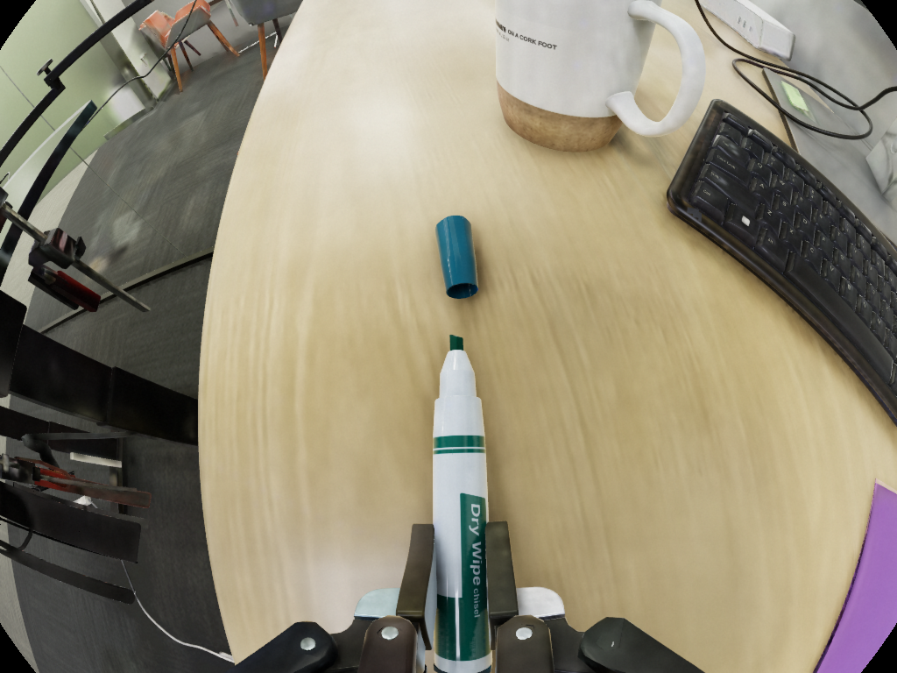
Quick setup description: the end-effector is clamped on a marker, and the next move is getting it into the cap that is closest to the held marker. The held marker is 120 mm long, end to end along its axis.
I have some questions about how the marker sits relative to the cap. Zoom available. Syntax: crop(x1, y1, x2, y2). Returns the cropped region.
crop(280, 190, 530, 440)
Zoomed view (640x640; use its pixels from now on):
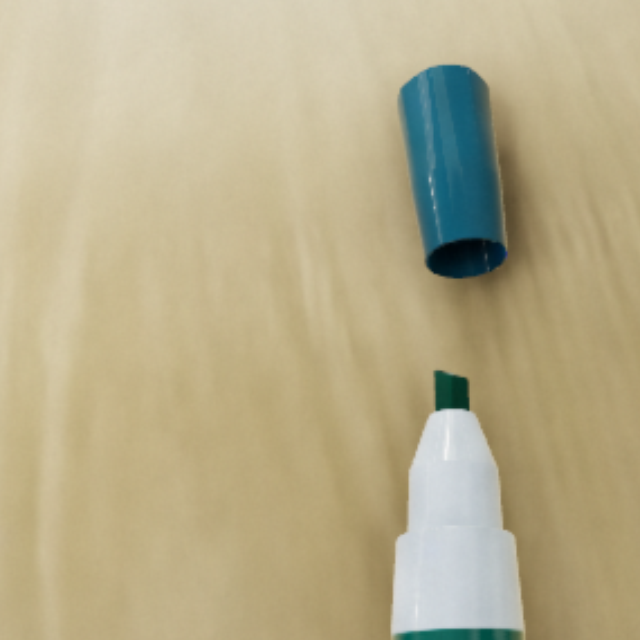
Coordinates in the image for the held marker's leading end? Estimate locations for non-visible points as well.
(447, 367)
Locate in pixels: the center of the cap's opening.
(466, 258)
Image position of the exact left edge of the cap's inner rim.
(427, 263)
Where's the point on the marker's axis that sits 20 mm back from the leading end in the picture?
(451, 506)
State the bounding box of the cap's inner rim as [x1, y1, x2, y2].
[427, 238, 504, 277]
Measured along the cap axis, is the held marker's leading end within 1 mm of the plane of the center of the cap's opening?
No
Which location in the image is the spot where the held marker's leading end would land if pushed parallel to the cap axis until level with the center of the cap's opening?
(428, 214)
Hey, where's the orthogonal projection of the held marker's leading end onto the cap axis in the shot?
(486, 400)
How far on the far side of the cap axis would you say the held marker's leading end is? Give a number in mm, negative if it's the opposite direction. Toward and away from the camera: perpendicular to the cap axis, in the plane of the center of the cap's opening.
-15.3
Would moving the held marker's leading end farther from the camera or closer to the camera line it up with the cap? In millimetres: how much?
15.3 mm farther
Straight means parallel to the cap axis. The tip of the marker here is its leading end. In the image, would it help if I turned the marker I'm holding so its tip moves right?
No
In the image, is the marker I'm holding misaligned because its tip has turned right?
Yes
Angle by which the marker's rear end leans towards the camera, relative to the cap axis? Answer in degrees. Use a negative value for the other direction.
0
